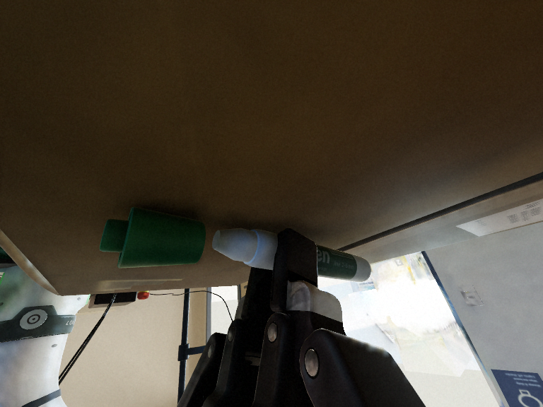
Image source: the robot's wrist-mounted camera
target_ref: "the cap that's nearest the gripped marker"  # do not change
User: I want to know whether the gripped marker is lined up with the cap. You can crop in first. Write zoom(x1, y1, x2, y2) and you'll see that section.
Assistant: zoom(190, 170, 320, 300)
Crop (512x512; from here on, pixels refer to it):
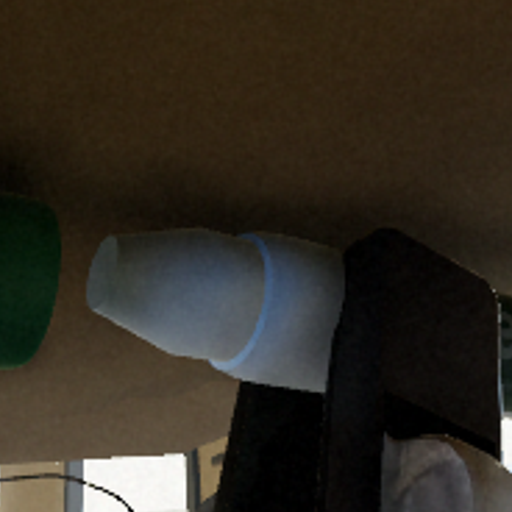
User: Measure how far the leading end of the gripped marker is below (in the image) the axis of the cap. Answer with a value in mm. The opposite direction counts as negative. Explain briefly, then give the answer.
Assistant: Leading end at [101, 272], cap at [29, 282]
Gap along the axis ≈ 8.2 mm
Pushed straight in, it lands at [24, 264]
Its miss has a component of 16.9 px toward the top of the picture
Scale that way ≈ 10.31 px/mm
Offset = 16.9 / 10.31 = 1.6 mm
So: -1.6
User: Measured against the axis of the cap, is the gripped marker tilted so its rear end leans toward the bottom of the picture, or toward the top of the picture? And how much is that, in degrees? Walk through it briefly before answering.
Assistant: Leading end at [101, 272]
30 mm back along its center line: [324, 318]
If it were straight, that would be at [319, 292]
The difference has a component of 25.9 px toward the bottom of the picture
At about 7.93 px/mm, that's 25.9 / 7.93 = 3.3 mm
Its rear end leans asin(3.3 / 30) = 6° that way, so its leading end points toward the top of the picture
So: Down, 6°
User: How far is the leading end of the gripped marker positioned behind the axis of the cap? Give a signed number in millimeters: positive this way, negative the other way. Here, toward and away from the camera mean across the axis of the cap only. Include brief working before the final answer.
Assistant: Leading end at [101, 272], cap at [29, 282]
Gap along the axis ≈ 8.2 mm
Pushed straight in, it lands at [24, 264]
Its miss has a component of 7.8 px away from the viewer
Scale that way ≈ 3.28 px/mm
Offset = 7.8 / 3.28 = 2.4 mm
So: 2.4
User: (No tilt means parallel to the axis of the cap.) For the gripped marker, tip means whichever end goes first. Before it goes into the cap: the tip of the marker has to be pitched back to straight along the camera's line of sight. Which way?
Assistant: Toward the lens
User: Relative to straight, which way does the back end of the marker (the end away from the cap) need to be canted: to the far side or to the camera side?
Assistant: Far side
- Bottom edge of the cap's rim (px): [17, 359]
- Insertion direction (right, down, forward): [-0.78, -0.20, -0.59]
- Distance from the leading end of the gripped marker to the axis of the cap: 2.9 mm
